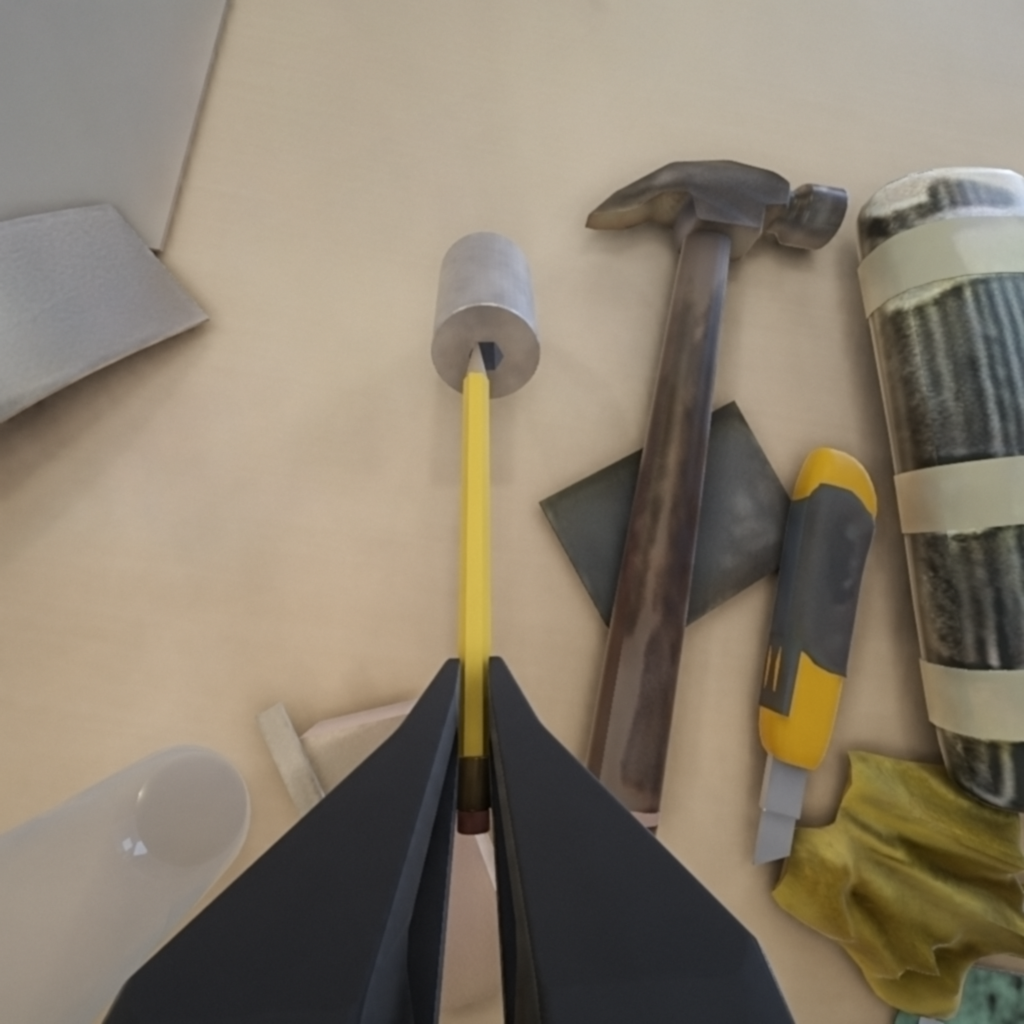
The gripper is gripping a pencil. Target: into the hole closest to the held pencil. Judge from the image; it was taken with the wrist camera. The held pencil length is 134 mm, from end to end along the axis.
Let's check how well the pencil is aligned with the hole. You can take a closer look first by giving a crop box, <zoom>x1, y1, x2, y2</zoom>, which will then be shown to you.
<zoom>400, 230, 540, 370</zoom>
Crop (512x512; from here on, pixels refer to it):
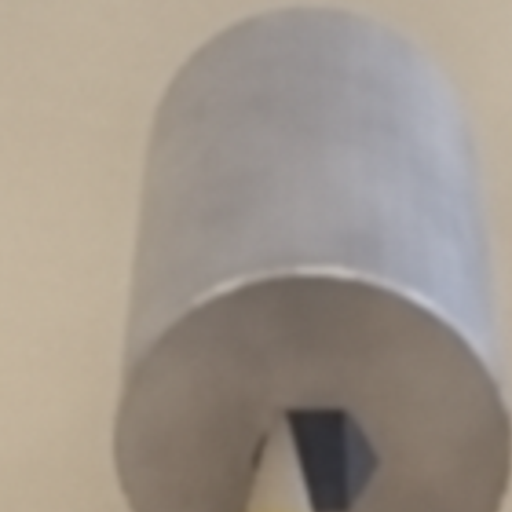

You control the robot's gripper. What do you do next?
Swing the pencil's back end 13° toward the viewer, pivoting on its leading end. Move the pencil 3.3 mm to the right and 7.0 mm away from the viewer. Then slide it straight in.
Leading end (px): (279, 407)
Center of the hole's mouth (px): (315, 462)
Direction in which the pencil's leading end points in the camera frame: [-0.03, -0.91, 0.41]
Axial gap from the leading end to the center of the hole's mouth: 2.2 mm
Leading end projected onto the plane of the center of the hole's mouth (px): (279, 393)
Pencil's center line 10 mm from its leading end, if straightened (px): (278, 474)
